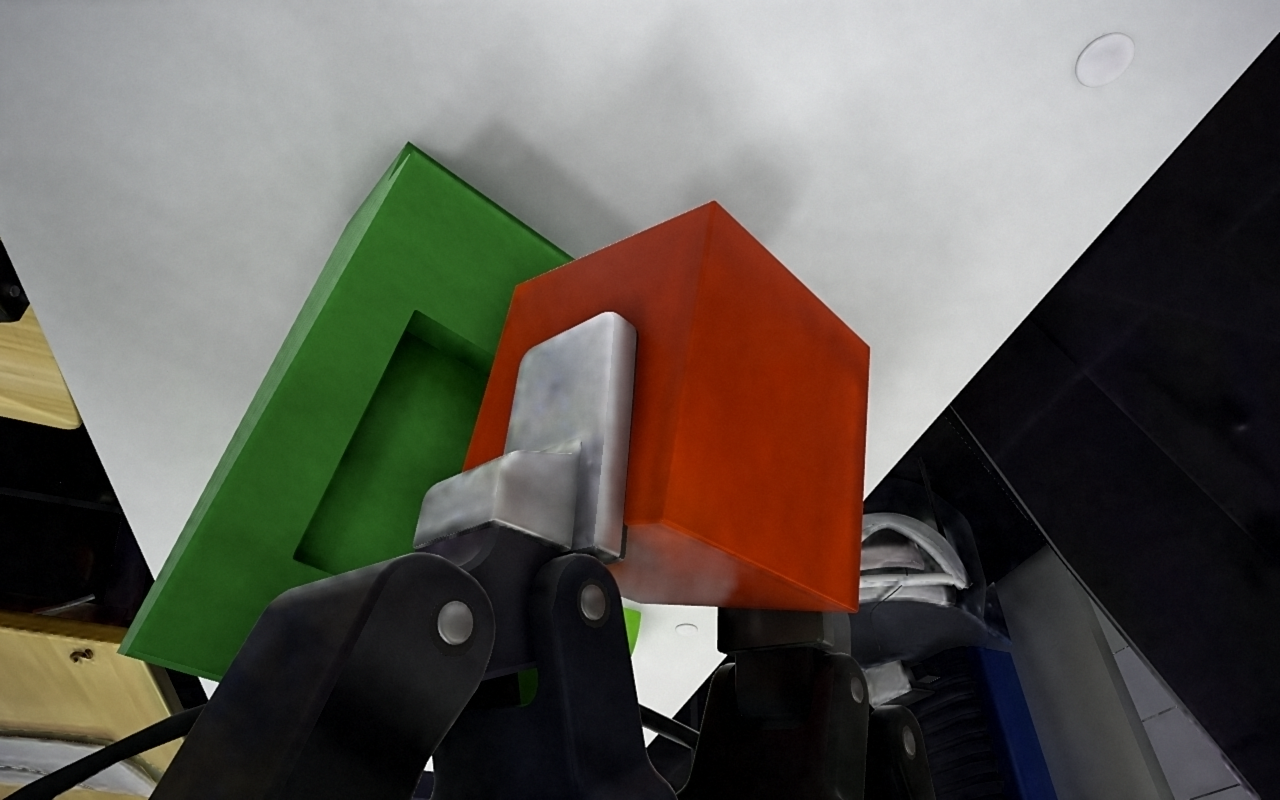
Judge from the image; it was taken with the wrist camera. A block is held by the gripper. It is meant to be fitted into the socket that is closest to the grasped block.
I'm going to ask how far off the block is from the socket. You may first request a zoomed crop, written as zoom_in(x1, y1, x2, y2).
zoom_in(110, 40, 870, 800)
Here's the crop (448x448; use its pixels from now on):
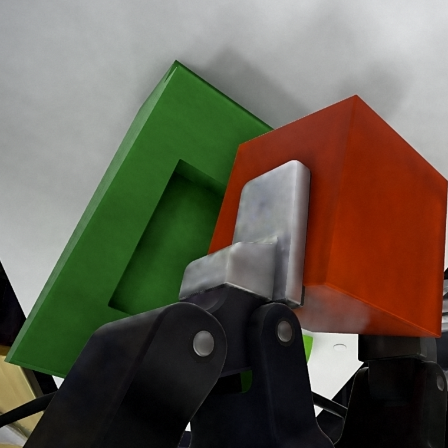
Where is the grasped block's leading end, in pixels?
(276, 241)
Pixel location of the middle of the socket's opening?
(217, 260)
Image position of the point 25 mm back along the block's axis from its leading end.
(330, 231)
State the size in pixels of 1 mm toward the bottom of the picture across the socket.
2.9
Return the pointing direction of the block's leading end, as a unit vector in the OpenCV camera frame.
[-0.72, 0.17, 0.67]
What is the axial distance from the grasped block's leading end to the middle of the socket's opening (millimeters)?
12.5
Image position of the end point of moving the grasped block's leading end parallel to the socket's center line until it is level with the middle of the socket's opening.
(258, 247)
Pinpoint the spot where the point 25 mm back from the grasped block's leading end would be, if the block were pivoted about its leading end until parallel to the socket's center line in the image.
(322, 226)
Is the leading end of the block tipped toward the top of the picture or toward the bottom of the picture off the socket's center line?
up
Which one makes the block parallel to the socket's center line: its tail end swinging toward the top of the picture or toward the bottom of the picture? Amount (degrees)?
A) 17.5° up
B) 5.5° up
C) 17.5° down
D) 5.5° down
B
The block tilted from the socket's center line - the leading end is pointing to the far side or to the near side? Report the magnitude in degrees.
6.4° to the near side
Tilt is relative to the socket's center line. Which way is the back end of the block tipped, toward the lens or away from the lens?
Away from the lens
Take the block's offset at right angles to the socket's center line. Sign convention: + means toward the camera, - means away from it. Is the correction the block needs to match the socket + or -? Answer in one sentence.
The correction is +.
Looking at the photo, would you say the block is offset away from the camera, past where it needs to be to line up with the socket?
Yes
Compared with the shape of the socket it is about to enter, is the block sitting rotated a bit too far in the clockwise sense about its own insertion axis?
No
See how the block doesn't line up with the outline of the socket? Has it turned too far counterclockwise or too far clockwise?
counterclockwise
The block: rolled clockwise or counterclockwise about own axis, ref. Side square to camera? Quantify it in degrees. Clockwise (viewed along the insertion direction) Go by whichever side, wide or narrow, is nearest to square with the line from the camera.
29.1° clockwise
